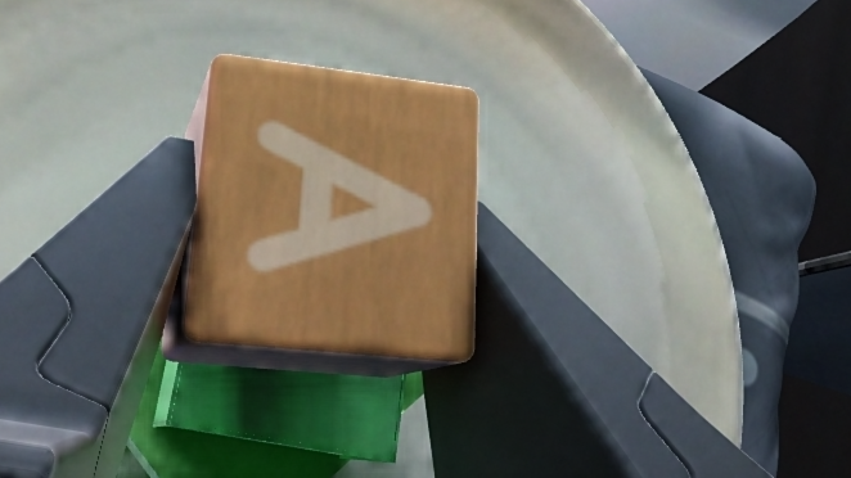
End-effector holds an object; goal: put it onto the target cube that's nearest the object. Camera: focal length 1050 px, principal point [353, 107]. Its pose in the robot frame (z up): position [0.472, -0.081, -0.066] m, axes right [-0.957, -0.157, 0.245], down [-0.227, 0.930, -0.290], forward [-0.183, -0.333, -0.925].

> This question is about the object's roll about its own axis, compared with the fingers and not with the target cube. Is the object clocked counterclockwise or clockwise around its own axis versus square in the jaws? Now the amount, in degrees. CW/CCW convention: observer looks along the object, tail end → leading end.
counterclockwise, 5°
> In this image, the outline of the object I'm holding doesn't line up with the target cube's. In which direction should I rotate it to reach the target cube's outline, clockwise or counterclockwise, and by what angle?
Clockwise, 6°.
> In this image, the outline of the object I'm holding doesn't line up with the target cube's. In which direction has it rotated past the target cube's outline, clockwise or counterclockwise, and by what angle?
Counterclockwise, 6°.
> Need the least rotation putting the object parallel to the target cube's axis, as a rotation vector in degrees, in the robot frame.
[0, 0, 0]
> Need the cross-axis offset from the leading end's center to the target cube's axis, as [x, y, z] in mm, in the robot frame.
[-5.4, 7.2, 0.0]
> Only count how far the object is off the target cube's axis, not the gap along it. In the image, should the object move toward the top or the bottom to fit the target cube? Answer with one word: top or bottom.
bottom
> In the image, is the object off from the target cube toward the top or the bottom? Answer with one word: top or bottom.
top
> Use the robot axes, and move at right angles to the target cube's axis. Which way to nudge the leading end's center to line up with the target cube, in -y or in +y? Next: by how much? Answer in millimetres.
+y, 7.2 mm
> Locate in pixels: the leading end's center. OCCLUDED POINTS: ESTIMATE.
[288, 251]
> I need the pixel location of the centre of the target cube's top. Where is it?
[302, 325]
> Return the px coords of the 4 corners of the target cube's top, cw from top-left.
[211, 191], [426, 236], [396, 464], [163, 425]
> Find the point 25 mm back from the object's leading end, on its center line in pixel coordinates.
[334, 211]
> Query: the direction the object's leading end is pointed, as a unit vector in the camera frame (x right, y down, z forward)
[-0.25, 0.29, 0.92]
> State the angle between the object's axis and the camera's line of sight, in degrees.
15°
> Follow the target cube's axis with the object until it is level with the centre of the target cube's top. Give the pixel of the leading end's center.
[273, 265]
